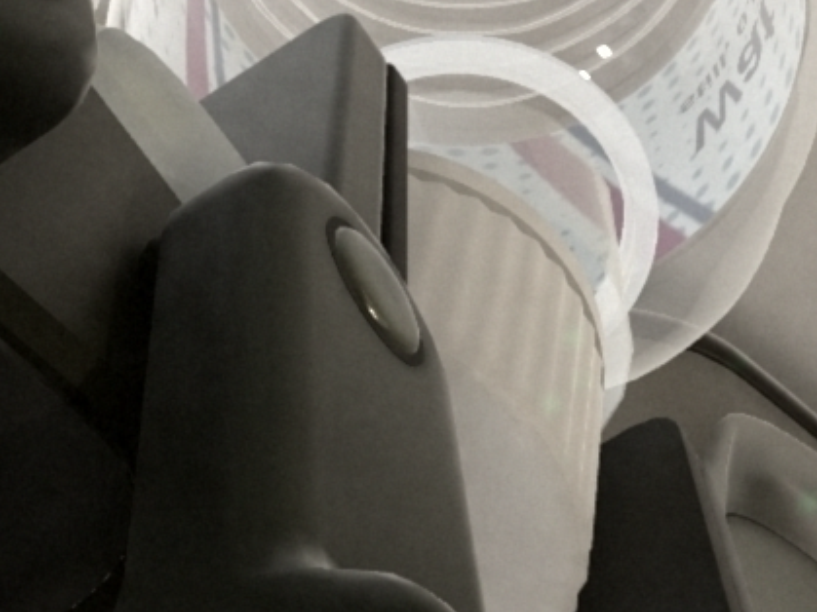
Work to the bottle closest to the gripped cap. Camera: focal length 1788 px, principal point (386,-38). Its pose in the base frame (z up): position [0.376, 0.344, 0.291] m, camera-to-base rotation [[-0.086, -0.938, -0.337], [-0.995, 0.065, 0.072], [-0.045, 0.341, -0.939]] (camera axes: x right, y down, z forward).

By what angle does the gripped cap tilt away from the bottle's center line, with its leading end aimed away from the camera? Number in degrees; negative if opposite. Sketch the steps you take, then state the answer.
If it were straight, the gripped cap would be seen about 32° from end-on
It's seen about 34° from end-on
Its back end leans 34 - 32 = 2° away from the camera, so its leading end points toward the camera
Answer: -2
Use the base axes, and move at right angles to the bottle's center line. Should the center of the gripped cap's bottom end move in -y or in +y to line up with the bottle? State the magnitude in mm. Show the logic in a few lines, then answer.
Move right ≈ 4.8 mm, along [-0.12, -0.99, 0.00]
Move away from the camera ≈ 2.2 mm, along [-0.99, 0.12, 0.00]
y: 4.8 × -0.99 + 2.2 × 0.12 = -4.5 mm
Answer: -y, 4.5 mm
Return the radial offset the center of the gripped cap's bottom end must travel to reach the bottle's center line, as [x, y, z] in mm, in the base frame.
[-2.8, -4.5, 0.0]
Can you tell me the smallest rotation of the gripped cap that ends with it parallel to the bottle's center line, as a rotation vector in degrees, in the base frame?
[6, 0, 0]
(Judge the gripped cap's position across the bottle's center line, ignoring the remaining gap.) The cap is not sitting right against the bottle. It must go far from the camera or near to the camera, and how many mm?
Far from the camera, by 2.2 mm.
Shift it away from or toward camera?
Away
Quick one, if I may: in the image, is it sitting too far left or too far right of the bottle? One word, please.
left
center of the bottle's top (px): (455,348)
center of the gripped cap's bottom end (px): (378,347)
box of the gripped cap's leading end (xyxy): [159, 143, 605, 533]
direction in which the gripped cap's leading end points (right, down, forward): [0.14, -0.35, 0.93]
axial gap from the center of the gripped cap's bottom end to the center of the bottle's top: 3.9 mm
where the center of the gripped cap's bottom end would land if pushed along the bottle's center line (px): (381,313)
